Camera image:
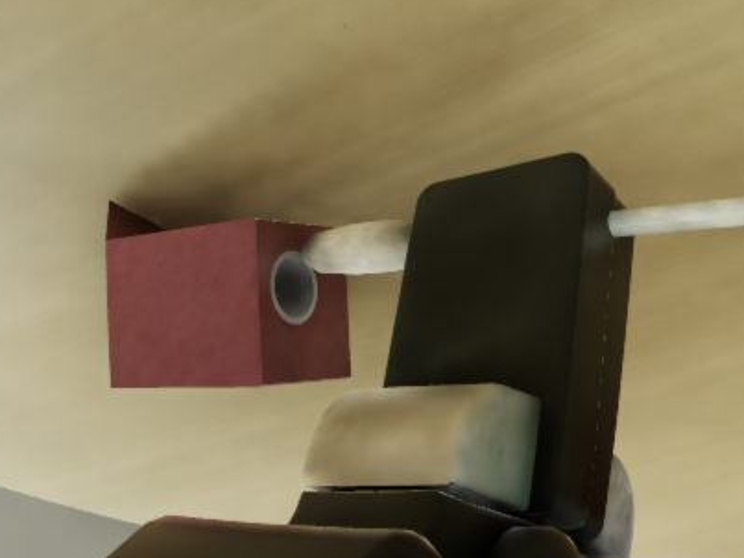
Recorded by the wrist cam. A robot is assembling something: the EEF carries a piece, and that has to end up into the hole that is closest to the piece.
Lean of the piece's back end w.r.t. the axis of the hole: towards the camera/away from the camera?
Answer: Towards
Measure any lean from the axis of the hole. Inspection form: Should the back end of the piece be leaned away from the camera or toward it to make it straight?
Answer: The back end should be leaned 5.8° away from the camera.
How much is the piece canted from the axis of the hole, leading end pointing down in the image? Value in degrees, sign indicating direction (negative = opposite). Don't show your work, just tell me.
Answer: -0.8
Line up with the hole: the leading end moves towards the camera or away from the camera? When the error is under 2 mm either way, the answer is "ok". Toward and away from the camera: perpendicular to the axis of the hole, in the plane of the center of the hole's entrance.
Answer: Towards
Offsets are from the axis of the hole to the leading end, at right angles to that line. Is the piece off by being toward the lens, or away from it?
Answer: Away from the lens, 2 mm.
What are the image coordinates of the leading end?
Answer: (307, 253)
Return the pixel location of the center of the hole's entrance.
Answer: (294, 287)
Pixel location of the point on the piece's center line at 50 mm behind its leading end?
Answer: (670, 218)
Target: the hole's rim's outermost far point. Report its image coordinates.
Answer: (313, 285)
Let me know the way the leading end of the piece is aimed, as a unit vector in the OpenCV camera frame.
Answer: [-0.78, 0.07, 0.62]
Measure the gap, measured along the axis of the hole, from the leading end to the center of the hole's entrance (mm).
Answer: 1 mm
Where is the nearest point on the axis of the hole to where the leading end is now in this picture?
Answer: (299, 287)
